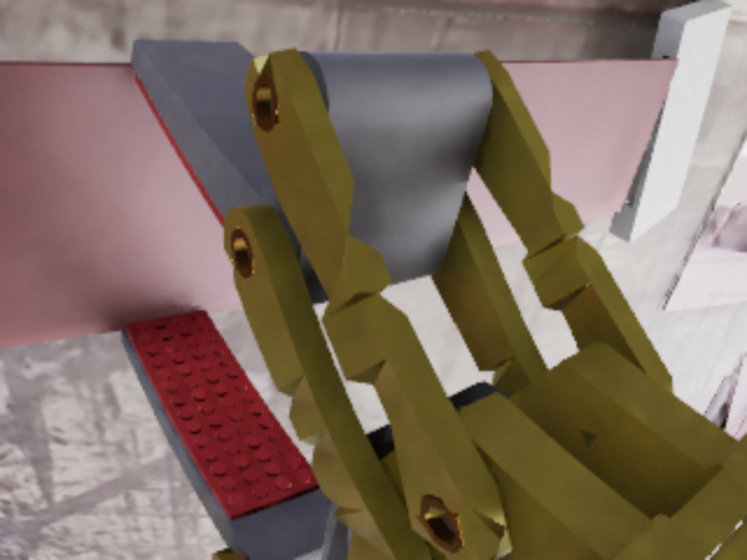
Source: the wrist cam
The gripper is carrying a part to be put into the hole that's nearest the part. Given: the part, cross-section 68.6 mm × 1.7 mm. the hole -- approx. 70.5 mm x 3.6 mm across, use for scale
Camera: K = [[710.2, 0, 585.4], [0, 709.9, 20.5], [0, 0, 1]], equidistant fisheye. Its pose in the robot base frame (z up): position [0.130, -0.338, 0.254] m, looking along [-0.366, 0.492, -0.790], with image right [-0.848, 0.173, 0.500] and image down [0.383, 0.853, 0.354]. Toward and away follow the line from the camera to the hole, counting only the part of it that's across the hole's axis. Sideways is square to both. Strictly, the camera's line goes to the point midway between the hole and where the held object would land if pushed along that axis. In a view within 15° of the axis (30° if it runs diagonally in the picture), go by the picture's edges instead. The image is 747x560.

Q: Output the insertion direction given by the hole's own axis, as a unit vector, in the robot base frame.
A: [-0.84, 0.37, -0.41]
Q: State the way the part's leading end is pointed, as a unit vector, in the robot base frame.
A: [-0.80, 0.52, -0.31]
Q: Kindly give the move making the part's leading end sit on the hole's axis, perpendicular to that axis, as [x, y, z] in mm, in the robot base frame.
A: [3.2, 2.6, -4.2]
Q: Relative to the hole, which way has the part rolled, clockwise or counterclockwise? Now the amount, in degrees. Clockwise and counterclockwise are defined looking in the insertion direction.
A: Clockwise, 3.5°
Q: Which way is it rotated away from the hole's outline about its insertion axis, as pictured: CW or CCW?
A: CW
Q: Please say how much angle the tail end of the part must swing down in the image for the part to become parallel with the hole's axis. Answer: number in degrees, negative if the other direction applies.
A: 10.6
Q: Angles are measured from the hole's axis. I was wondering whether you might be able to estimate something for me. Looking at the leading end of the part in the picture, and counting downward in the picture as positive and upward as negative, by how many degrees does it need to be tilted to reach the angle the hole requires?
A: -10.6°
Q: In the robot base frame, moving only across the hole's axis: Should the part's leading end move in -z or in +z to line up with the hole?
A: -z
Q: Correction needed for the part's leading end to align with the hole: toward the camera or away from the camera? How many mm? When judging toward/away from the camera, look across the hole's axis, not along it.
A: Away, 6 mm
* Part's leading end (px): [648, 137]
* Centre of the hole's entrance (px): [647, 135]
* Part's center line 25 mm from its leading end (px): [611, 144]
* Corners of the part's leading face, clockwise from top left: [677, 58], [681, 60], [620, 210], [617, 208]
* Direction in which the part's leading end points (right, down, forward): [0.61, 0.03, 0.79]
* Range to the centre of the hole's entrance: 29.2 cm
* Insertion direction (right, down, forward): [0.57, -0.15, 0.81]
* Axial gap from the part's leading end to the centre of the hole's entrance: 8 mm
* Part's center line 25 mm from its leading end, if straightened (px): [614, 156]
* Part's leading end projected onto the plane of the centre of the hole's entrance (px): [658, 131]
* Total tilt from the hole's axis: 11.0°
